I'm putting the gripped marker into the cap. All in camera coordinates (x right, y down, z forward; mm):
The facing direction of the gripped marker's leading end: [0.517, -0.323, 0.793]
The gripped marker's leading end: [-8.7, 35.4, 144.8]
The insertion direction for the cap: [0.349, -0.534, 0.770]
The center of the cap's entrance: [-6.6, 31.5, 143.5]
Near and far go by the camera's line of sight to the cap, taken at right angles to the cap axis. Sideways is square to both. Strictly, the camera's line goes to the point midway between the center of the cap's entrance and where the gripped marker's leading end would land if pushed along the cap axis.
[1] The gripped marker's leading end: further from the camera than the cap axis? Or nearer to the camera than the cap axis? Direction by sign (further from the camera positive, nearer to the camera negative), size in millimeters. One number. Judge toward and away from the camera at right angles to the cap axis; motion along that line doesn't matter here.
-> 4.3
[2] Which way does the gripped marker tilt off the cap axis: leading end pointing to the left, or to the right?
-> Right
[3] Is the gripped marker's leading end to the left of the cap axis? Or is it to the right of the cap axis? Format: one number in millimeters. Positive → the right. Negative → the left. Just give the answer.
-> 0.0
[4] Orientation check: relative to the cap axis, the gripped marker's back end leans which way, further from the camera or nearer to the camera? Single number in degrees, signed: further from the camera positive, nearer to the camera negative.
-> -6
